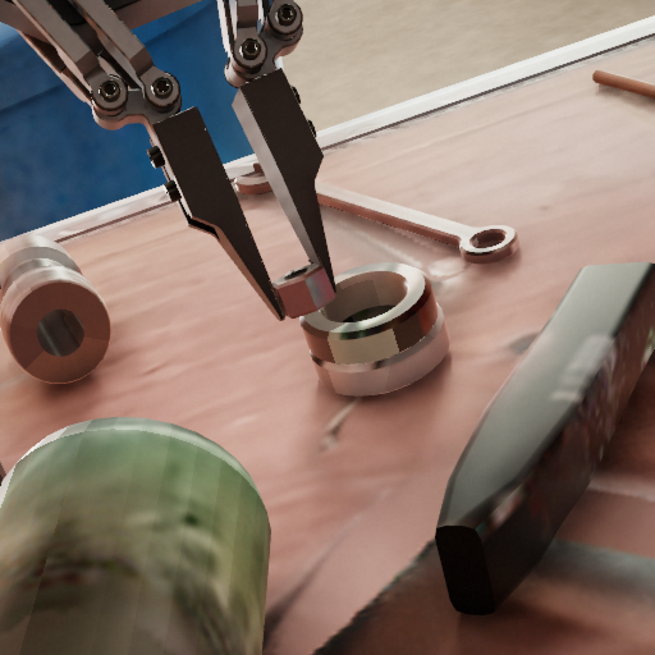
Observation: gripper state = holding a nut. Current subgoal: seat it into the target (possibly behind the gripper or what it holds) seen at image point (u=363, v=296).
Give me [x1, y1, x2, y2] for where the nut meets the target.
[190, 190, 520, 520]
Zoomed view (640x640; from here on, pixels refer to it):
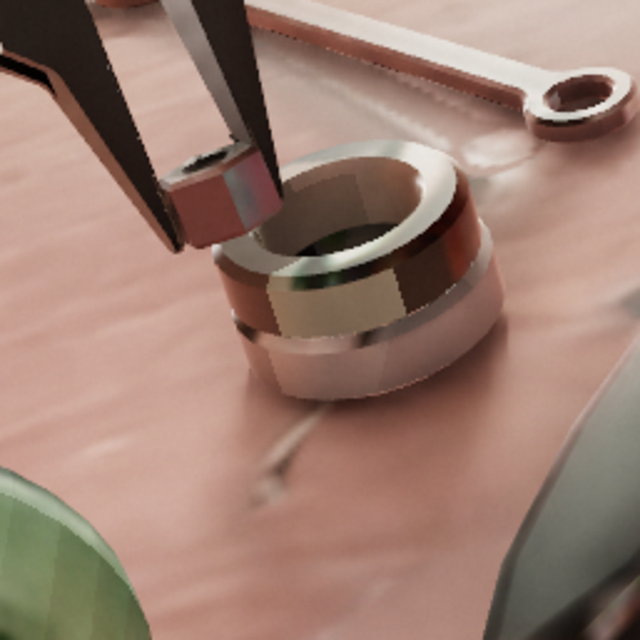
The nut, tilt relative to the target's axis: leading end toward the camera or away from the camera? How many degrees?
16° toward
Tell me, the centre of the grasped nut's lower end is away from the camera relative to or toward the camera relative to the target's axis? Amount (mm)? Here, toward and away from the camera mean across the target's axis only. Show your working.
Leading end at [232, 227], target at [336, 206]
Gap along the axis ≈ 5.4 mm
Pushed straight in, it lands at [243, 259]
Its miss has a component of 23.4 px toward the camera
Scale that way ≈ 3.49 px/mm
Offset = 23.4 / 3.49 = 6.7 mm
=> 6.7 mm toward
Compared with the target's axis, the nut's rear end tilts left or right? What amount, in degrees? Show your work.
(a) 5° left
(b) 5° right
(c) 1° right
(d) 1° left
Leading end at [232, 227]
10 mm back along its center line: [205, 162]
If it were straight, that would be at [212, 166]
The difference has a component of 6.5 px left
At about 7.29 px/mm, that's 6.5 / 7.29 = 0.9 mm
Its rear end leans asin(0.9 / 10) = 5° that way, so its leading end points right
=> a
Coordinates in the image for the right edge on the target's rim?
[421, 179]
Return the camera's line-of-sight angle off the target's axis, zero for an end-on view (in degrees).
61
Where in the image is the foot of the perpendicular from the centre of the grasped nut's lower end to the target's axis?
[326, 174]
